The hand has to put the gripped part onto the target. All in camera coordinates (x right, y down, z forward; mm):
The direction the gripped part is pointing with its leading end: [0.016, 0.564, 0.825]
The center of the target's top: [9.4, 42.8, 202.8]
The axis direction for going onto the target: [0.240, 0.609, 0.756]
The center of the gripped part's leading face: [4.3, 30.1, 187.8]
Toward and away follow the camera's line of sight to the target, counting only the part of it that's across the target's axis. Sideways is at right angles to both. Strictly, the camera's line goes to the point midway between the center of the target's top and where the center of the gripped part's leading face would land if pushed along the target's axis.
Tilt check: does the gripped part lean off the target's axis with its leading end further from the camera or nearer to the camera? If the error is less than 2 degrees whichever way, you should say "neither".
further
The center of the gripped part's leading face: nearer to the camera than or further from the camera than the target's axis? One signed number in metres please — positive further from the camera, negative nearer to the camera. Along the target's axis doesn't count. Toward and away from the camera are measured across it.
+0.0005
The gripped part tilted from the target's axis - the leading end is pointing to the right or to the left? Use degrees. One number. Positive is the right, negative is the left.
-10
